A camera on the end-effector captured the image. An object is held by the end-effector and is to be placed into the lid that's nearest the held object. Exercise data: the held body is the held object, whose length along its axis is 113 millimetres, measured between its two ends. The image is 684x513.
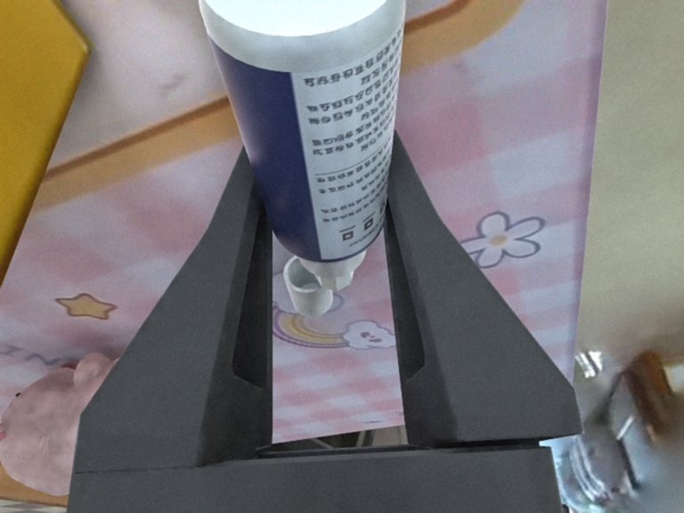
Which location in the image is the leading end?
[334, 272]

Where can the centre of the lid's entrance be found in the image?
[307, 271]

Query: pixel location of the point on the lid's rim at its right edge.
[327, 268]

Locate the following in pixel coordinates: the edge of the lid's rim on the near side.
[309, 289]

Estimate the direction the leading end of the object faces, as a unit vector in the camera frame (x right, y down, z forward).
[0.03, 0.43, 0.90]

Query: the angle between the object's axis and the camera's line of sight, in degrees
24°

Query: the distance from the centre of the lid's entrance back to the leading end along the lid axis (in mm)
10.7 mm

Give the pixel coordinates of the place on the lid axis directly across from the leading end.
[304, 256]

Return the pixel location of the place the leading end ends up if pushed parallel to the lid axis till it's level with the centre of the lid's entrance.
[336, 288]

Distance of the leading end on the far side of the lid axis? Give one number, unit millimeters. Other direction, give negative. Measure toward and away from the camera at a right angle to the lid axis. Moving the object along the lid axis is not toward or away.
-9.1

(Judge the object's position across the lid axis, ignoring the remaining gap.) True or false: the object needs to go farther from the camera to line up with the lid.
True

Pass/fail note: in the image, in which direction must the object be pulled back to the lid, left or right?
Left

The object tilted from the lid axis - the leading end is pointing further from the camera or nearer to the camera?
further

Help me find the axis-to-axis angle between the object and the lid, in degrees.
8°
